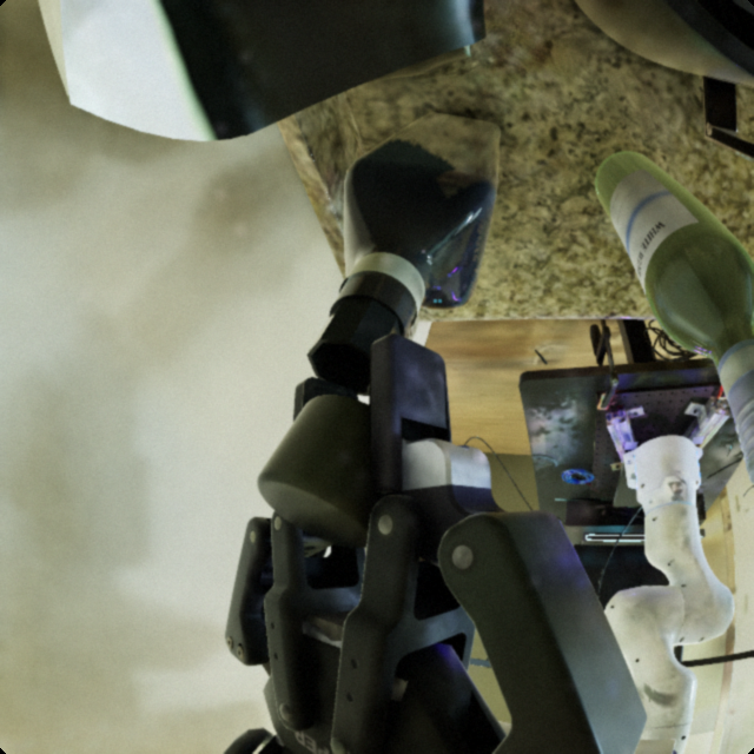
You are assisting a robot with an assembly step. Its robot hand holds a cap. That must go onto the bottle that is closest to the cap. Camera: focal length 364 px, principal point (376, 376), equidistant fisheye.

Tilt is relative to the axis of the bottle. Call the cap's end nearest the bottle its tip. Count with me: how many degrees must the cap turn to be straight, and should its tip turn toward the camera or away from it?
3 degrees, toward the camera.
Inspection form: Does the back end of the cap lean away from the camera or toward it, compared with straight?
The back end leans 3° toward the camera.
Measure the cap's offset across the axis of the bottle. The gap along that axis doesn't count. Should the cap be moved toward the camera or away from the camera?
away from the camera
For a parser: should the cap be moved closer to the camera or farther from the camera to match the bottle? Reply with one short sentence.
It should be moved farther from the camera.
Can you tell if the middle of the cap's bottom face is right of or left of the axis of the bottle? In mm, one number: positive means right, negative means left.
11
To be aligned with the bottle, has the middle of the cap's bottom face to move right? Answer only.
No
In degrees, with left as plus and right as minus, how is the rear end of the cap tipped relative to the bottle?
+5°
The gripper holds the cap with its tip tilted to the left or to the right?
The tip is tilted to the right.
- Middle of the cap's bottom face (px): (355, 437)
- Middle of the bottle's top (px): (344, 369)
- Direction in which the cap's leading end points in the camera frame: [0.36, -0.65, 0.67]
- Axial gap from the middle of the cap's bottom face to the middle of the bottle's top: 24 mm
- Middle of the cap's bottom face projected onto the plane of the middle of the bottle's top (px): (381, 373)
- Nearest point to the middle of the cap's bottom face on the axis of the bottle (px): (315, 429)
